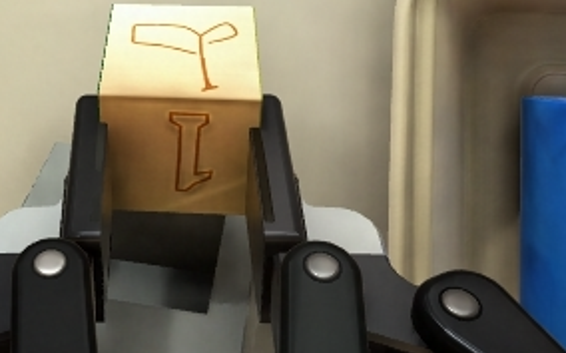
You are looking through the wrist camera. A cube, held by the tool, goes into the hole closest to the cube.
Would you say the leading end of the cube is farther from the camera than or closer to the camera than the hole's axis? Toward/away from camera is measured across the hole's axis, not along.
farther
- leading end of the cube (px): (181, 160)
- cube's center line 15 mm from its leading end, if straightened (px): (181, 99)
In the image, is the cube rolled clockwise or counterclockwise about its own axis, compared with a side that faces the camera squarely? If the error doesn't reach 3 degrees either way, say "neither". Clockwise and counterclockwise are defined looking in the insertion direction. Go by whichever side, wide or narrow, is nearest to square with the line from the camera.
neither
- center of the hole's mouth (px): (147, 250)
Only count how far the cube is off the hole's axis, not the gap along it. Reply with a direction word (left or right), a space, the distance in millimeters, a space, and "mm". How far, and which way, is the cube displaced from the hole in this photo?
right 8 mm
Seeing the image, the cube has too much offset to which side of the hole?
The right
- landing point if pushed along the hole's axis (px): (181, 241)
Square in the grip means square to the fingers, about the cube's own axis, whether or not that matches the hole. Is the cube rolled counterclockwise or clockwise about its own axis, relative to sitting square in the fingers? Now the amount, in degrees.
3 degrees clockwise
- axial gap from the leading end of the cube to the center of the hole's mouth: 21 mm
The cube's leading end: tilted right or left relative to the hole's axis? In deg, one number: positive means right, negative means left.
0
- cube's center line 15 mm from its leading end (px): (181, 105)
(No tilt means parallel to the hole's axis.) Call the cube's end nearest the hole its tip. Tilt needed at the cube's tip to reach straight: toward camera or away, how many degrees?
Toward, 8°
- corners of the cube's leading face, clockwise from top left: (117, 111), (248, 115), (255, 217), (104, 210)
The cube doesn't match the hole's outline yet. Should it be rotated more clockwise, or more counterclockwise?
It should be rotated more clockwise.
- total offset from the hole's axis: 8 mm
